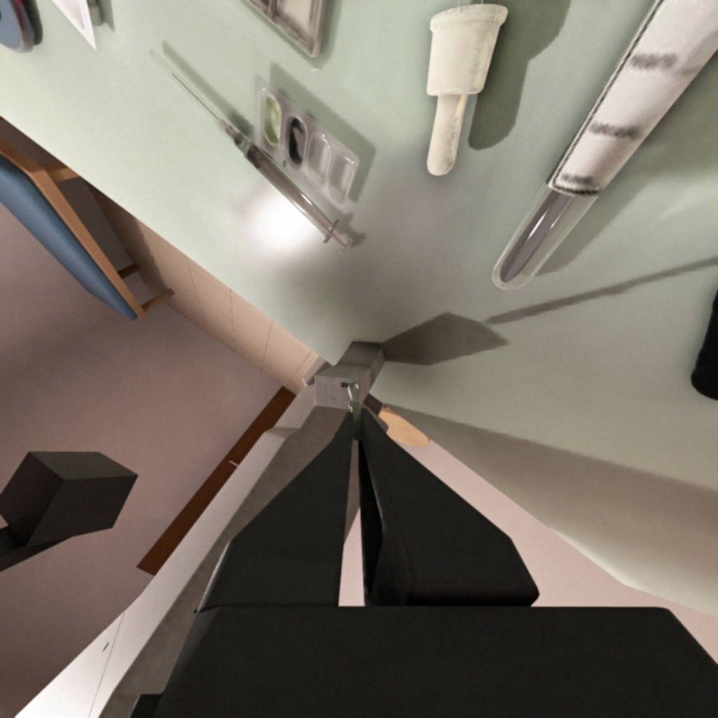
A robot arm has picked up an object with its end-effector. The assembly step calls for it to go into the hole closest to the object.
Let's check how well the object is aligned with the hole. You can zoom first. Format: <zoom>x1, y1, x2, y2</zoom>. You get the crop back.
<zoom>330, 350, 430, 450</zoom>
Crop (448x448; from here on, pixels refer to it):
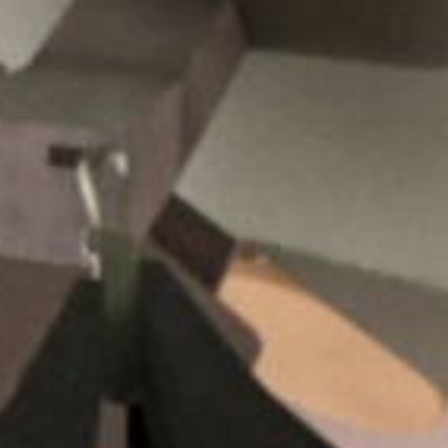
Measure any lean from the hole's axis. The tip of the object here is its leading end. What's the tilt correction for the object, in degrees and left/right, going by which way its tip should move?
15° right
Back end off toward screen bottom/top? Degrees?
Toward screen bottom, 2°
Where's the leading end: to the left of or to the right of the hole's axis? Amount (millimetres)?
right, 6.3 mm
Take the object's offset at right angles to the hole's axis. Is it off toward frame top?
Yes
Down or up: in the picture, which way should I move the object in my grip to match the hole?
down
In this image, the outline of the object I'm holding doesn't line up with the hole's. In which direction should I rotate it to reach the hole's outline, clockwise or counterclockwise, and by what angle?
Counterclockwise, 7°.
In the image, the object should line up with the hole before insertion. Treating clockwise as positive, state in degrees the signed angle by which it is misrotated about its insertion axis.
+7°
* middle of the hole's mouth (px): (74,157)
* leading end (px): (106,150)
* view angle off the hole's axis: 21 degrees
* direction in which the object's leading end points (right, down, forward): [-0.04, -0.18, 0.98]
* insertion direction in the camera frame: [0.22, -0.13, 0.97]
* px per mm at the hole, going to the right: 5.5
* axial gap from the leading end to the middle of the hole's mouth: 1.9 mm
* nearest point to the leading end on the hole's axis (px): (71,160)
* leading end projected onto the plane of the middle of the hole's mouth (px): (109,147)
